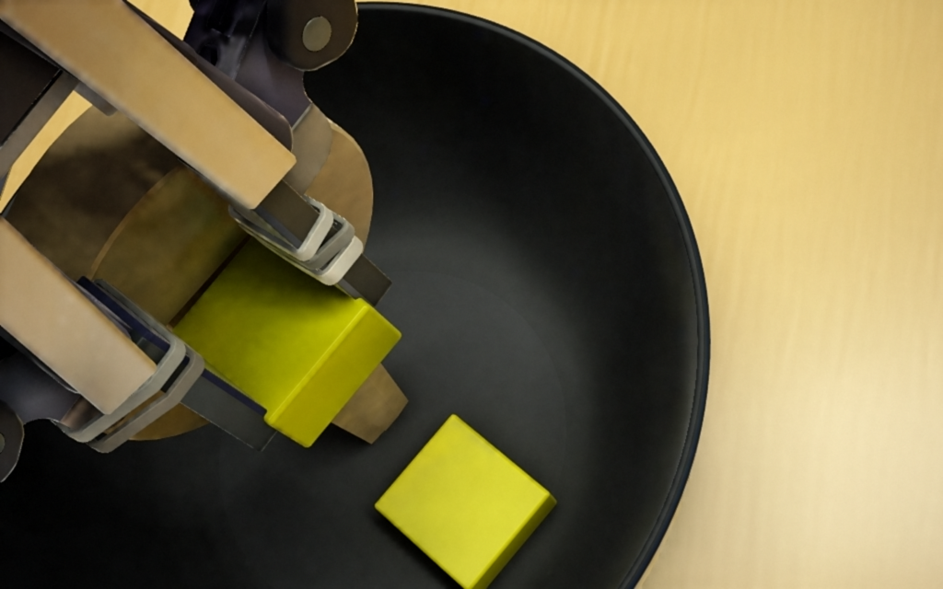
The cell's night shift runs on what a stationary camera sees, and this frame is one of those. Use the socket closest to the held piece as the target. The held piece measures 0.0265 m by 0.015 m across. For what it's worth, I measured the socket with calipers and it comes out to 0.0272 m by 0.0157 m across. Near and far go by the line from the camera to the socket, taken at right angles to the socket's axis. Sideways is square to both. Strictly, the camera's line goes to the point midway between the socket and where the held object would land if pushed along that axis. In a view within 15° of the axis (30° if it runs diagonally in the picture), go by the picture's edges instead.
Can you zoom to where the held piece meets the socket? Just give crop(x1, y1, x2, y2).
crop(120, 120, 420, 420)
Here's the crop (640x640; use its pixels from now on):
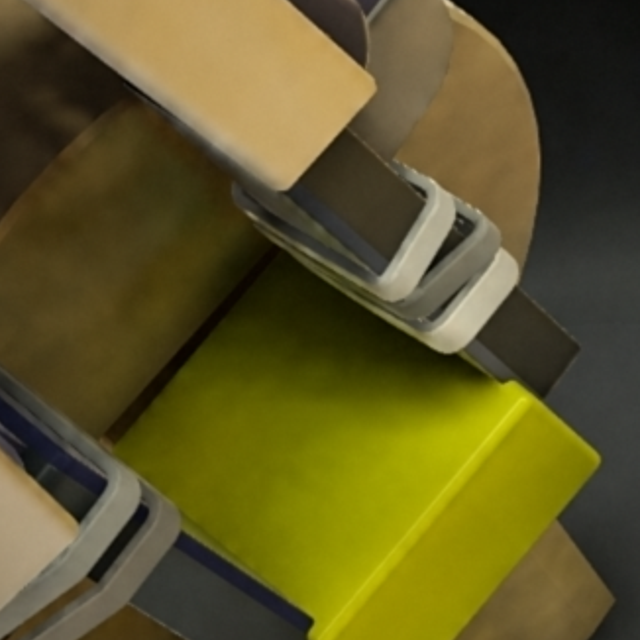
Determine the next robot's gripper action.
Tilt the held piece's back end 4° to the far side, pivoting on its leading end. Turn it 2° clockwise, as seen from its back end. Shift the held piece 0.0015 m to the far side. Then slide it straight in.
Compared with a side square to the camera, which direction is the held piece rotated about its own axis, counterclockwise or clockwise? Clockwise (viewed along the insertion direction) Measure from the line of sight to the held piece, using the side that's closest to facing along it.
counterclockwise
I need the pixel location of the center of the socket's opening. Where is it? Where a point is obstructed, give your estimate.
[242, 357]
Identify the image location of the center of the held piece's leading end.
[250, 366]
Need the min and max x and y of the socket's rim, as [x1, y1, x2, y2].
[95, 204, 380, 503]
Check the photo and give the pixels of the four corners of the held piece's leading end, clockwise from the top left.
[307, 213], [388, 284], [195, 512], [103, 452]
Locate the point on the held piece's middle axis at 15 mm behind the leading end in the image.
[356, 458]
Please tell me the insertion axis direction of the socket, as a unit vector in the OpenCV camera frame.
[-0.71, -0.55, 0.44]
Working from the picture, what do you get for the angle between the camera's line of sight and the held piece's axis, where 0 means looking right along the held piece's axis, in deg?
51°
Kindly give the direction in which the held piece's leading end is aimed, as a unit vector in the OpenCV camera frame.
[-0.69, -0.52, 0.51]
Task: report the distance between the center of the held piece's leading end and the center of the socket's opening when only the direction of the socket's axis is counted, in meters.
0.0022 m
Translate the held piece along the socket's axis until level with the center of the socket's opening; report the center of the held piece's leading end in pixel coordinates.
[234, 352]
